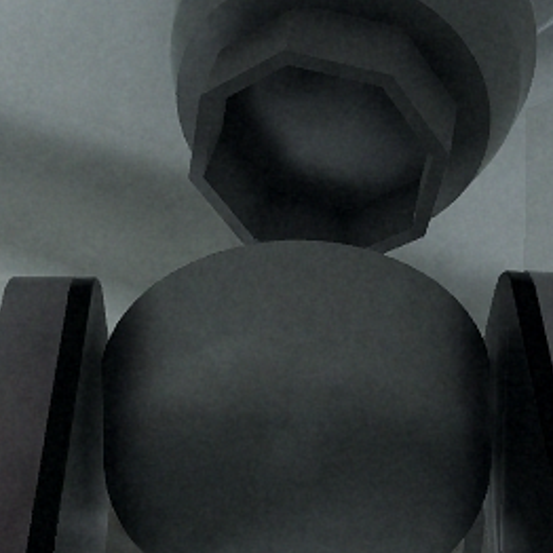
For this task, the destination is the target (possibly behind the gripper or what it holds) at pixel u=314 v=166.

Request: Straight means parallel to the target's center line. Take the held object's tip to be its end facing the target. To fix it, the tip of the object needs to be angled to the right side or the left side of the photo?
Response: It needs to be angled to the right side.
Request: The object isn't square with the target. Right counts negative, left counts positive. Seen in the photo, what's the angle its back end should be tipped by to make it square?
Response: 11°
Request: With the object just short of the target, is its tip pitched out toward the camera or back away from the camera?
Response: Back away from the camera
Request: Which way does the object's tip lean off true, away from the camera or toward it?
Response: Away
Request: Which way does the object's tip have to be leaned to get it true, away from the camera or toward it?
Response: Toward
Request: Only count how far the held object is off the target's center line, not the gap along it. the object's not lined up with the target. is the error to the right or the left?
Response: to the right
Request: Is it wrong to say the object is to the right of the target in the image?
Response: No
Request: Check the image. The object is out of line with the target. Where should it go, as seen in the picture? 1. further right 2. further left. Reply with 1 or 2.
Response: 2
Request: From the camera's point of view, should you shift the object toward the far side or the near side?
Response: The near side
